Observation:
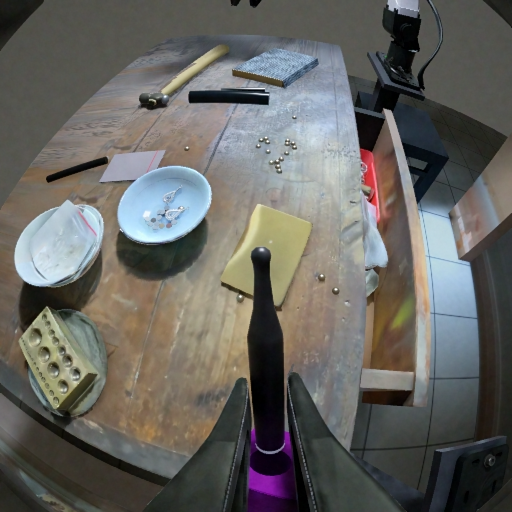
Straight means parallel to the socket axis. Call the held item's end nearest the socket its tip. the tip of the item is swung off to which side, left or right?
right
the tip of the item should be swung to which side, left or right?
left
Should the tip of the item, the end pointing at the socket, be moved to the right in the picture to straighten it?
No
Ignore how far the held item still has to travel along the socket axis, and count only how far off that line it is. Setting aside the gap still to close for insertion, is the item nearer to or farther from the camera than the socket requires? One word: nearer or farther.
farther
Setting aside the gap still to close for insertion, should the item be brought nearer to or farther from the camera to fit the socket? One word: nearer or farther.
nearer
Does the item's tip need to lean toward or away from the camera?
It needs to lean toward the camera.
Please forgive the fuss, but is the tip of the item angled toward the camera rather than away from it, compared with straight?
No
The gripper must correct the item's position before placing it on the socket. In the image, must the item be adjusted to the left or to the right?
To the right
